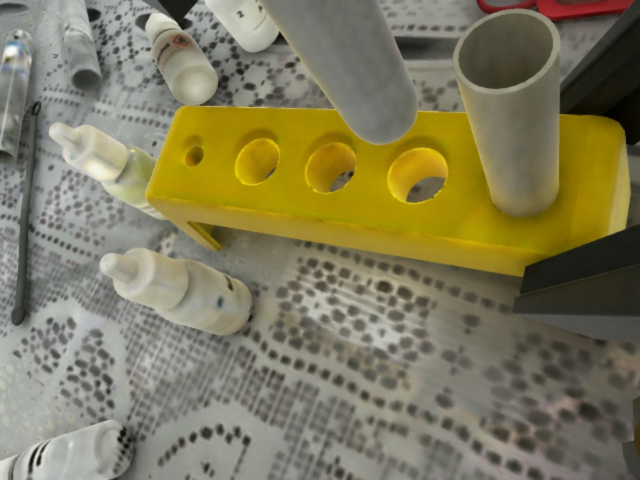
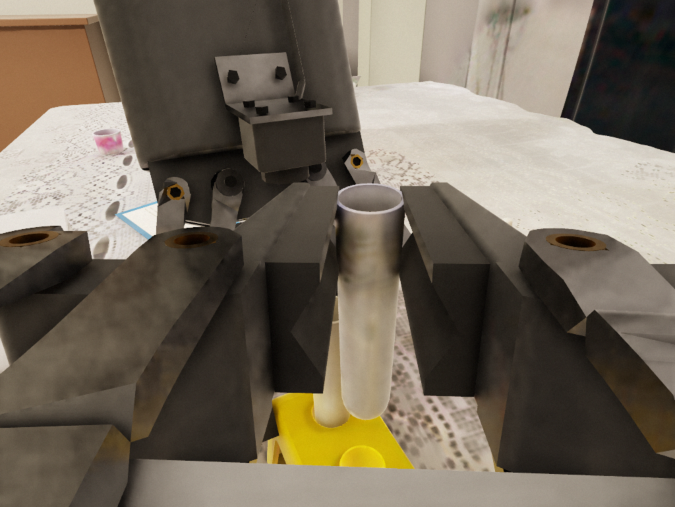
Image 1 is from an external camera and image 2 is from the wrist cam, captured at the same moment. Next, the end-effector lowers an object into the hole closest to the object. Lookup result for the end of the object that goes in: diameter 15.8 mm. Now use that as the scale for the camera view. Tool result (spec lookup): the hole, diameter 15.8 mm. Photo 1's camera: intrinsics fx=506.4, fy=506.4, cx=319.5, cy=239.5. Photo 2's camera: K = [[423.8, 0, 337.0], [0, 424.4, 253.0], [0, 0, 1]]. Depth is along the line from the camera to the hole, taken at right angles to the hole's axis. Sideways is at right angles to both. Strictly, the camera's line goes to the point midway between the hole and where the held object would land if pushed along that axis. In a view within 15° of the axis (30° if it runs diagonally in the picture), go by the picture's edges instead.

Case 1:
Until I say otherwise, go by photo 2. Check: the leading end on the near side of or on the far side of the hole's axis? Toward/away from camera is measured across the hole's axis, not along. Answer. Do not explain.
far side
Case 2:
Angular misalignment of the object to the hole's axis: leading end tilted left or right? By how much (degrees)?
0.7 degrees right
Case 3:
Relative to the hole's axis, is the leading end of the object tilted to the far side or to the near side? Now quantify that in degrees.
1.4 degrees to the far side
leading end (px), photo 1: [389, 121]
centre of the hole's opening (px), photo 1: [416, 175]
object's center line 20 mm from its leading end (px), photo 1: [356, 63]
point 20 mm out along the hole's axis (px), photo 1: [395, 139]
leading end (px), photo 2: [365, 405]
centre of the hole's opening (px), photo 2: [362, 466]
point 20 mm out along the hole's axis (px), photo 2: [363, 431]
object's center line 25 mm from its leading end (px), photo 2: [366, 351]
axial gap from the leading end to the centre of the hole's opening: 31 mm
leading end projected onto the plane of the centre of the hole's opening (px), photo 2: [362, 460]
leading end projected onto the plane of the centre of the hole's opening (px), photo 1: [422, 180]
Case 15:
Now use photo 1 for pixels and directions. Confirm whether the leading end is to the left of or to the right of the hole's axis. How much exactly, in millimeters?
1 mm right
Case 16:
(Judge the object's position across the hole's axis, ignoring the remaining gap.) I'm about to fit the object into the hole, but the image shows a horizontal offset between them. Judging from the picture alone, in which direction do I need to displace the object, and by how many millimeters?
Left, 1 mm.
